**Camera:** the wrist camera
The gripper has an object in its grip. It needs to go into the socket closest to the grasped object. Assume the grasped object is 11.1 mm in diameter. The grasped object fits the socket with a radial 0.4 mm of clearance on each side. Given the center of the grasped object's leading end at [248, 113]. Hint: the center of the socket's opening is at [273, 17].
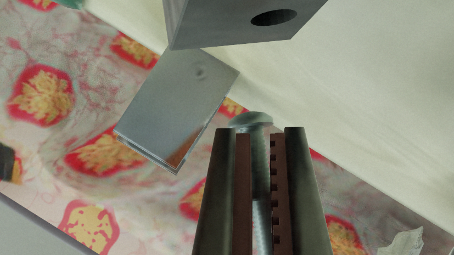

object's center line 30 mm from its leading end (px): [268, 240]
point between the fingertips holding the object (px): [260, 170]
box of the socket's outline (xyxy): [250, 9, 297, 26]
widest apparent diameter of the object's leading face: 42 px
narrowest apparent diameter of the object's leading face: 8 px
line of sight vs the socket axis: 72 degrees
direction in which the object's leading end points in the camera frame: [-0.15, -0.97, 0.20]
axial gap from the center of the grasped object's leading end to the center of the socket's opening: 23.4 mm
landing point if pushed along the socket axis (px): [232, 20]
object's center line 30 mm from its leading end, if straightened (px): [269, 240]
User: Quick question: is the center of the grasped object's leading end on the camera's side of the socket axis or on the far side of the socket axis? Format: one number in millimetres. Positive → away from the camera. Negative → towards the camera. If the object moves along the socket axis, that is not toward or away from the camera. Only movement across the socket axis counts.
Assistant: -3.8
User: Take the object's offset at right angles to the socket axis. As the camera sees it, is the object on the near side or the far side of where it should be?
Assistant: the near side
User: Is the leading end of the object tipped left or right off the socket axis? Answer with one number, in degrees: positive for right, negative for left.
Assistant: 1
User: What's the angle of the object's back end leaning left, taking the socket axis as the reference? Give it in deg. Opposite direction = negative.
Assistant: 1
